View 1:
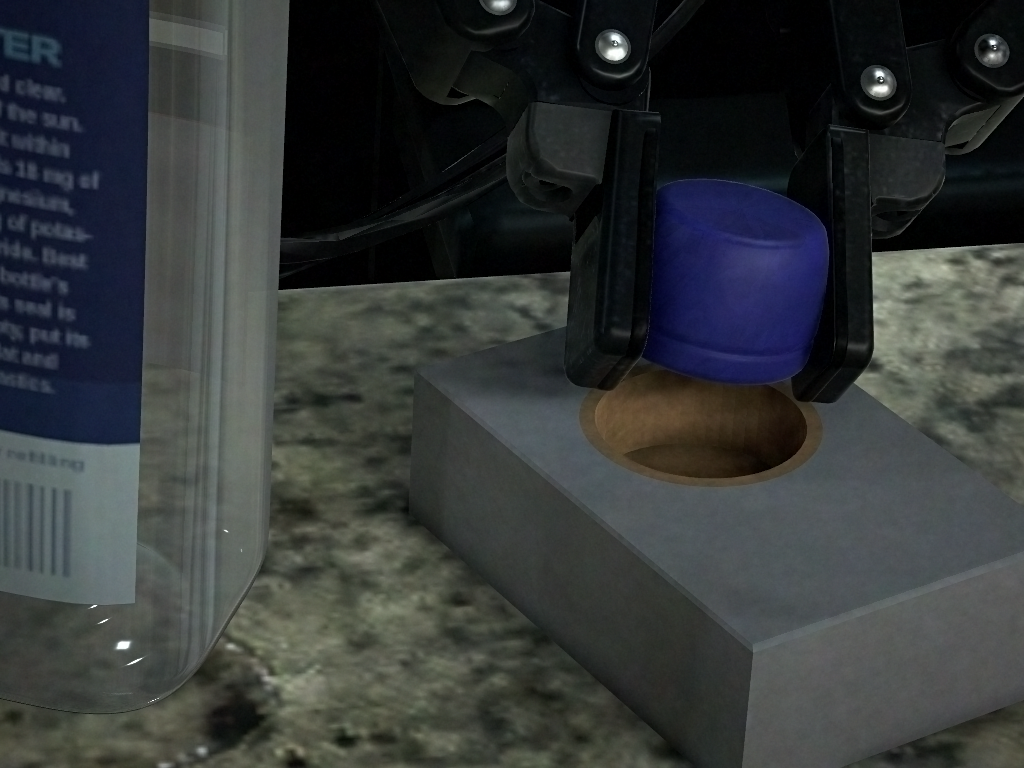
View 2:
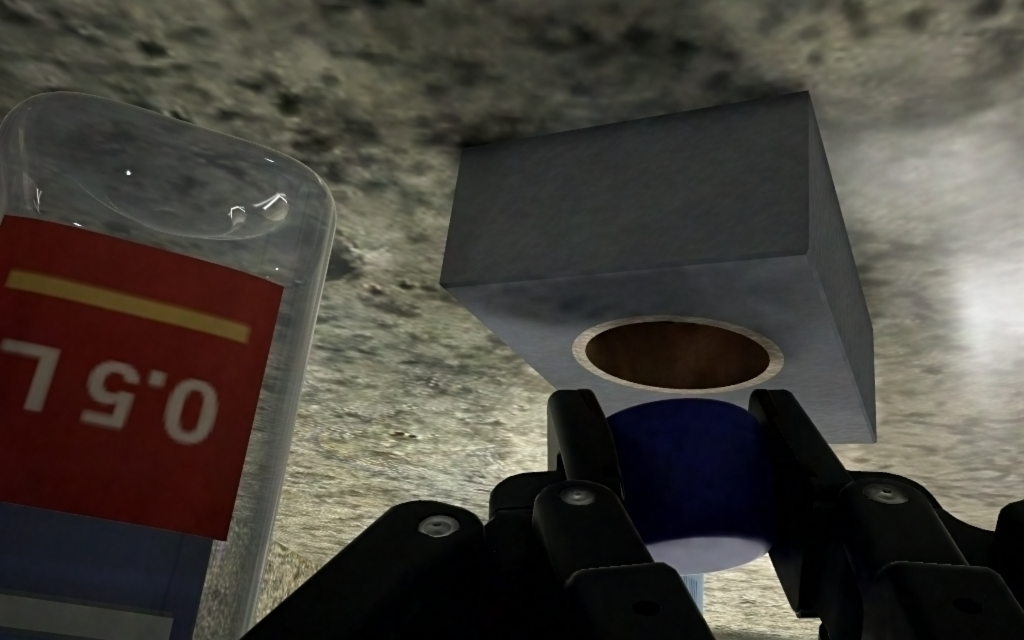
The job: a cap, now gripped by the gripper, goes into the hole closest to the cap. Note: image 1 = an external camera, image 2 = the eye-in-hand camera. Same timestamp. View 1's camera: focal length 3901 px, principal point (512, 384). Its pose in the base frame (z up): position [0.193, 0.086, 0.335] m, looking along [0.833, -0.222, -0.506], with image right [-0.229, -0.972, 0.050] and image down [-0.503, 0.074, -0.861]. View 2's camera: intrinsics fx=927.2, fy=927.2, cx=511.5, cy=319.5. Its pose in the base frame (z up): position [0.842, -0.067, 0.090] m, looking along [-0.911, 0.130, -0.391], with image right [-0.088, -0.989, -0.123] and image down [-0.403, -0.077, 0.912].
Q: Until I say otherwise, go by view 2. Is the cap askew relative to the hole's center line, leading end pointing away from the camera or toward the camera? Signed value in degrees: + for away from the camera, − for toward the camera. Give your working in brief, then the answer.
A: Leading end at (671, 428)
20 mm back along its center line: (684, 541)
If it were straight, that would be at (665, 543)
The difference has a component of 1.6 px toward the camera
At about 1.15 px/mm, that's 1.6 / 1.15 = 1.4 mm
Its rear end leans asin(1.4 / 20) = 4° that way, so its leading end points away from the camera
Answer: +4
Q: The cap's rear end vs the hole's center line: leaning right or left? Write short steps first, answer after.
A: Leading end at (671, 428)
20 mm back along its center line: (684, 541)
If it were straight, that would be at (665, 543)
The difference has a component of 19.1 px right
At about 6.12 px/mm, that's 19.1 / 6.12 = 3.1 mm
Its rear end leans asin(3.1 / 20) = 9° that way, so its leading end points left
Answer: right
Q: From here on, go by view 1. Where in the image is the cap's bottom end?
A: (708, 348)
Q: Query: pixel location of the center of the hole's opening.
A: (701, 422)
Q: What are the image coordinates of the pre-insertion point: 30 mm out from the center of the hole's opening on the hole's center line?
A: (716, 250)
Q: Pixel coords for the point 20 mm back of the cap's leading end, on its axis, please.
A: (734, 228)
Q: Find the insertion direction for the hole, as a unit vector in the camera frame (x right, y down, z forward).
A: [-0.05, 0.86, 0.51]
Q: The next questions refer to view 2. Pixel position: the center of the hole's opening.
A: (675, 358)
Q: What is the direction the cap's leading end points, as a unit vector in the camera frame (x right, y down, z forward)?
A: [-0.02, -0.88, 0.47]
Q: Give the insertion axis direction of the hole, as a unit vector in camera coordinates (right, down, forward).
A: [0.12, -0.91, 0.39]
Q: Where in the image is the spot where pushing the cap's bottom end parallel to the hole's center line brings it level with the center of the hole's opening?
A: (675, 358)
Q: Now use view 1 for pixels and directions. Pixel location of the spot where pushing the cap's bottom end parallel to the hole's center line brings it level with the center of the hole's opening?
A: (701, 422)
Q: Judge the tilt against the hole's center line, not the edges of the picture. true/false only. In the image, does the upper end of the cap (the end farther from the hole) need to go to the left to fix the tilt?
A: true
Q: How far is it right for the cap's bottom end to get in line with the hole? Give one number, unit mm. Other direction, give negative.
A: -0.1
